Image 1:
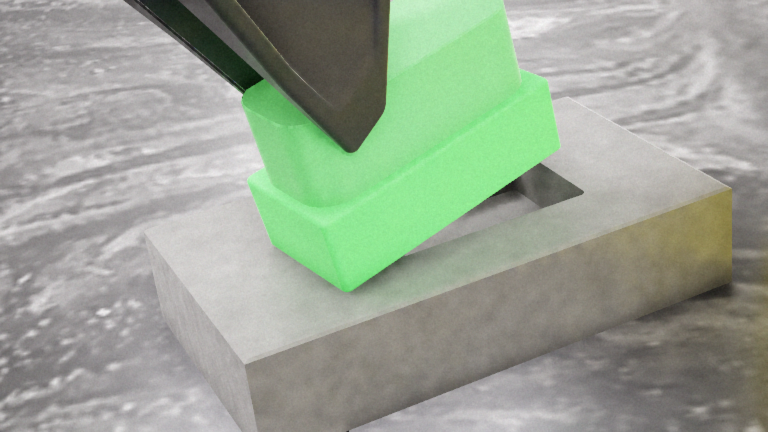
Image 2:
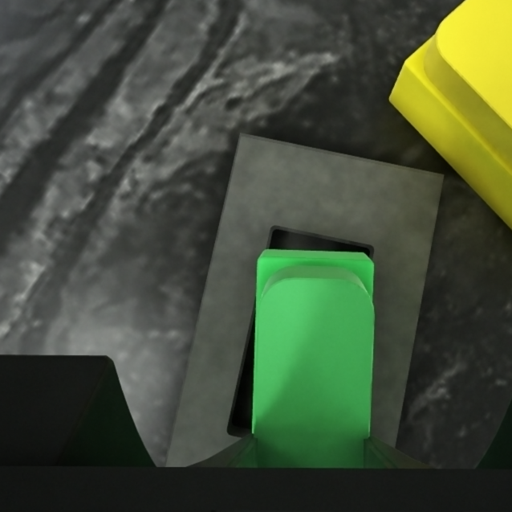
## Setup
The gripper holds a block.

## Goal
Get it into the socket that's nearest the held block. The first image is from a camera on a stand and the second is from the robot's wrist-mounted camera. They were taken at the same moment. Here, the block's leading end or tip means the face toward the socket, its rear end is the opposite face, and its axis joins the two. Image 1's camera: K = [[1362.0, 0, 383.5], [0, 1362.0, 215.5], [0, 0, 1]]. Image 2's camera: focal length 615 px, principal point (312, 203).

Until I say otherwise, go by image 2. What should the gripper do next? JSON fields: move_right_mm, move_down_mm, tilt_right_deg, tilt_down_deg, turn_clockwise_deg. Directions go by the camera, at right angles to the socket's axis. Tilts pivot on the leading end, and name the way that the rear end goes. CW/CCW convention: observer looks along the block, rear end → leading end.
{"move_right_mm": -2.7, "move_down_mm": -4.5, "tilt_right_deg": 0, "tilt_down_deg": -11, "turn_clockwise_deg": 10}
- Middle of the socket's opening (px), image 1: (427, 207)
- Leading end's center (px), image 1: (416, 194)
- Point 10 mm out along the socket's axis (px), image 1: (422, 169)
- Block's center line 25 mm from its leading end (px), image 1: (389, 102)
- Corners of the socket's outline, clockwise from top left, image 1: (269, 222), (511, 143), (586, 193), (328, 282)
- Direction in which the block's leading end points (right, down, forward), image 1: [0.25, 0.79, 0.55]
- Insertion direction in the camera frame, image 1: [0.11, 0.88, 0.47]
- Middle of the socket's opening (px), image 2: (301, 338)
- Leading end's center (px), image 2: (310, 355)
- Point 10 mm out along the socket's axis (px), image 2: (301, 340)
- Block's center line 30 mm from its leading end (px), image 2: (312, 389)
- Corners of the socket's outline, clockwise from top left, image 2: (271, 224), (375, 245), (334, 457), (225, 434)
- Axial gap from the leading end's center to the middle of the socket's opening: 6.1 mm
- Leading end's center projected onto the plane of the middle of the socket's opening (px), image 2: (310, 352)
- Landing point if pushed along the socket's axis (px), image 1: (419, 218)
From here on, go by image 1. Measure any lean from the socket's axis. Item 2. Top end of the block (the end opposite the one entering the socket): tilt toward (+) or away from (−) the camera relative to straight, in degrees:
7°
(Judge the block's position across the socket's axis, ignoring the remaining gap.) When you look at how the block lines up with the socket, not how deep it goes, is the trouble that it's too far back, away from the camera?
No
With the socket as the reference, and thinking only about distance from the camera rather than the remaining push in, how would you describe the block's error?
Closer to the camera than the target
